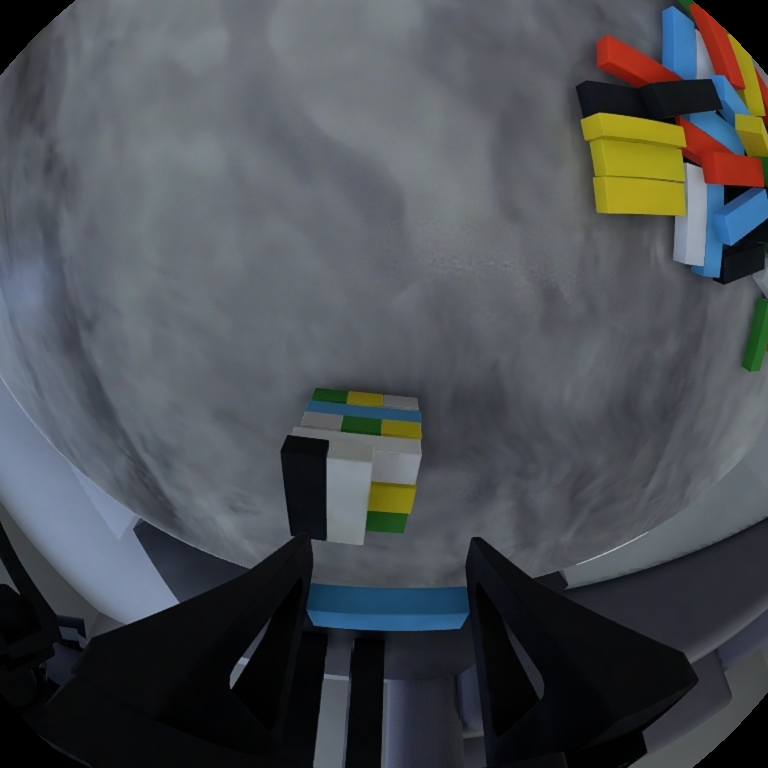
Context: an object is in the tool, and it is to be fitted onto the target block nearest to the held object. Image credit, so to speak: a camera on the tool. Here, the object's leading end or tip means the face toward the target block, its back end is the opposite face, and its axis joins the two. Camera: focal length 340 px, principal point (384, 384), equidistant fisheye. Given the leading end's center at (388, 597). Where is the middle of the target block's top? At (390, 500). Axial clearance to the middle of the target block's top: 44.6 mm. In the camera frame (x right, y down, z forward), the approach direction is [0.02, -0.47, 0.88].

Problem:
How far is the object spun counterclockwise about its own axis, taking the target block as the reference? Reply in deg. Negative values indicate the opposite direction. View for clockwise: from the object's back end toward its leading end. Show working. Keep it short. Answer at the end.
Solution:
Across its leading end, its midline runs from (313, 592) to (462, 595)
Matched to the target block, that would run from (313, 590) to (461, 597)
So it's rolled about 4° counterclockwise
Answer: 4

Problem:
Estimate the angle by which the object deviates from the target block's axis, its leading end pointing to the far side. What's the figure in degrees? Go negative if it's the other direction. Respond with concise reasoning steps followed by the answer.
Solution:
If it were straight, the object would be seen about 64° from end-on
It's seen about 65° from end-on
Its back end leans 65 - 64 = 1° to the far side, so its leading end points to the near side
Answer: -1

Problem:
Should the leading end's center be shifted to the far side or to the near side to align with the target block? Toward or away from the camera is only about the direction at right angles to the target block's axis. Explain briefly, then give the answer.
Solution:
Leading end at (388, 597), target block at (390, 500)
Gap along the axis ≈ 44.6 mm
Pushed straight on, it lands at (389, 503)
Its miss has a component of 3.1 px to the far side
Scale that way ≈ 1.54 px/mm
Offset = 3.1 / 1.54 = 2.0 mm
Answer: near side

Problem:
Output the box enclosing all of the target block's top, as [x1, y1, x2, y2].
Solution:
[366, 485, 417, 514]

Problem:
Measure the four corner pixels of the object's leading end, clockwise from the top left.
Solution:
(310, 582), (466, 585), (458, 604), (317, 601)

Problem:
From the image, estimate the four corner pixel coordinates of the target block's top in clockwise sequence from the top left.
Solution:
(368, 485), (417, 488), (411, 514), (366, 511)

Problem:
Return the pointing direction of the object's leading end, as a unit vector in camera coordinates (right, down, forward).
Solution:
[0.02, -0.49, 0.87]

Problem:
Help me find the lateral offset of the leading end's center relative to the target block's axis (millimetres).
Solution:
2.0 mm
